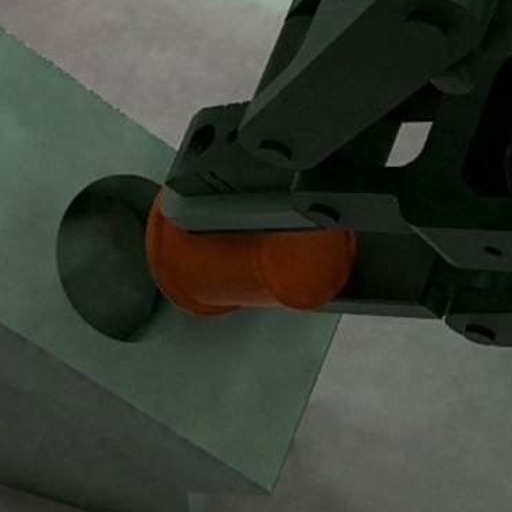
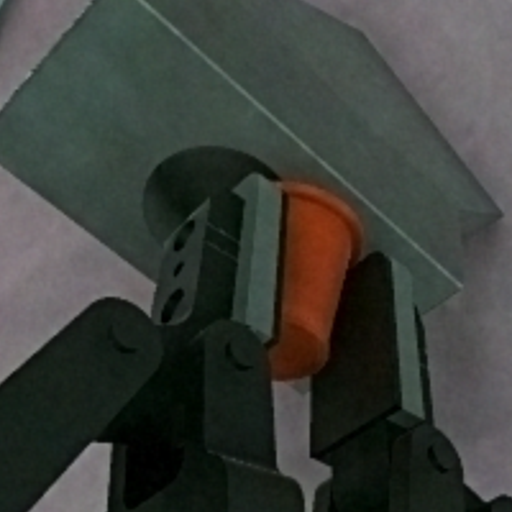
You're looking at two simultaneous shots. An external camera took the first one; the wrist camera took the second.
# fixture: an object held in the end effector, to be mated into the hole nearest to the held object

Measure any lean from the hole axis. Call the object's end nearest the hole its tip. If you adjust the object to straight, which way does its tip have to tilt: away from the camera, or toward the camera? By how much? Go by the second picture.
Away from the camera, 13 degrees
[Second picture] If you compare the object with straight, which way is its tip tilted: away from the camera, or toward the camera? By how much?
Toward the camera, 13 degrees
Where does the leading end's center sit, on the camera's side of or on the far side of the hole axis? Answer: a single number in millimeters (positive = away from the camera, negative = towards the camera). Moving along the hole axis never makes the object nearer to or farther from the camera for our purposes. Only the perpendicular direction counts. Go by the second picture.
-4
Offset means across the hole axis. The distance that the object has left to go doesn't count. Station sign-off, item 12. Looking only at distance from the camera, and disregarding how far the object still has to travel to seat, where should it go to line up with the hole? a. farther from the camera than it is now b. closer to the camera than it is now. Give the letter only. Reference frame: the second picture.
a
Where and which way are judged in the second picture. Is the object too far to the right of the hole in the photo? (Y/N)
Y
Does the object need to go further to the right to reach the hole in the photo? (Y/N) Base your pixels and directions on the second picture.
N
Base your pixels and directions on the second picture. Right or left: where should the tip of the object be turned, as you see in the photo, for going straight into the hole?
right
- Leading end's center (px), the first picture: (210, 236)
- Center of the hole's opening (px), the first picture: (131, 257)
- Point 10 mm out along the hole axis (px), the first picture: (159, 250)
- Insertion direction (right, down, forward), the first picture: [-0.40, 0.15, 0.91]
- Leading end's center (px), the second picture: (288, 232)
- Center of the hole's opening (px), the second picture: (218, 214)
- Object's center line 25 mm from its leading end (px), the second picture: (272, 334)
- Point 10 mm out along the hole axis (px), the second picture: (209, 242)
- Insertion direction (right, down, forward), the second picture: [0.12, -0.58, 0.80]
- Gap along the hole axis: 5 mm
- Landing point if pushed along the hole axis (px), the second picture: (291, 217)
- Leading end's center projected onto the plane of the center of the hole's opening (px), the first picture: (195, 240)
